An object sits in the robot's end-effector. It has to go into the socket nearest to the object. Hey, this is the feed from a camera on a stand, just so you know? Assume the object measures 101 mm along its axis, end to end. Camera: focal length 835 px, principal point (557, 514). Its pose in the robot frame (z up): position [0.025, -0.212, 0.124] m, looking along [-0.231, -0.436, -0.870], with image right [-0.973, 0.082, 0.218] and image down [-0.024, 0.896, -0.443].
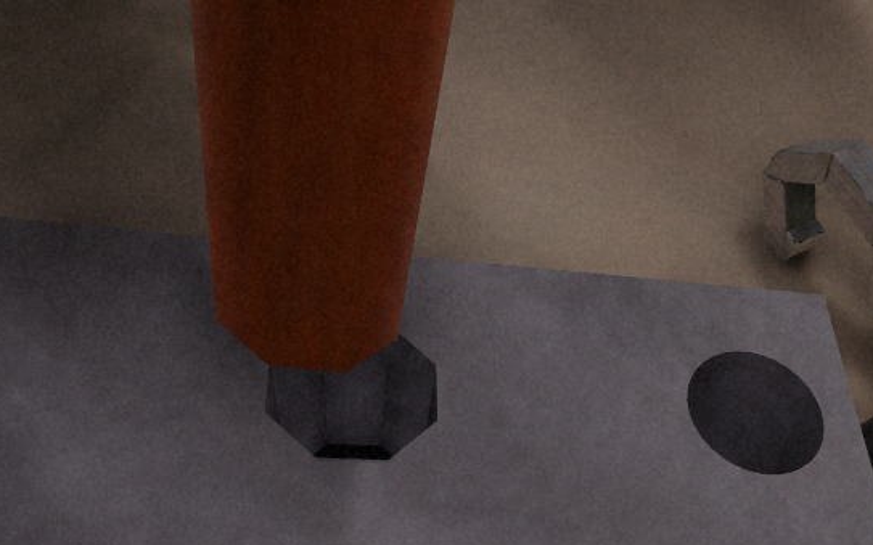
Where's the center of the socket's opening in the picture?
(354, 387)

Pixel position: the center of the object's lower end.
(310, 306)

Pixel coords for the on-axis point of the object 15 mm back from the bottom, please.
(317, 159)

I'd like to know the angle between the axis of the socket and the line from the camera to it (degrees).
35

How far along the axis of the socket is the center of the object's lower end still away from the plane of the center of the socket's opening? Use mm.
16.5 mm

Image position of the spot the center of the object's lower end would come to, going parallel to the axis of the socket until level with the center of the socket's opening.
(316, 409)

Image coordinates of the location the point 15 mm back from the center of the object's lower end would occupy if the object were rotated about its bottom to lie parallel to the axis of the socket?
(302, 170)

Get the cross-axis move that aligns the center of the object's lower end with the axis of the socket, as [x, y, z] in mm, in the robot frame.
[-3.7, -3.0, 0.0]

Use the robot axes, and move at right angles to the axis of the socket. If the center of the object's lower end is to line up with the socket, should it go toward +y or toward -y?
-y

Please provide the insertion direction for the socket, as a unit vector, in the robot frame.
[0.00, 0.00, -1.00]

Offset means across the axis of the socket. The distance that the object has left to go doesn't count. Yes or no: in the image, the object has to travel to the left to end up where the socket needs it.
No

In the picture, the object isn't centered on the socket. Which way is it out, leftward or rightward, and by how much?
Leftward, 3.9 mm

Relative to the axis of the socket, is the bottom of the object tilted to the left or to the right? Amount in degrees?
4 degrees left

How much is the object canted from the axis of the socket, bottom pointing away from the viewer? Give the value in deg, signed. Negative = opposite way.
-5

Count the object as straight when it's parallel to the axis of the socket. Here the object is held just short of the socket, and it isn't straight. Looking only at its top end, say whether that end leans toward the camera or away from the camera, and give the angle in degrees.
Away from the camera, 5°

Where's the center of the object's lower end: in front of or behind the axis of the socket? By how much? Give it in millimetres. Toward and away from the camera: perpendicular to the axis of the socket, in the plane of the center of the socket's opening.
2.8 mm in front

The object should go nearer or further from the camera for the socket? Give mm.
Further, 2.8 mm.
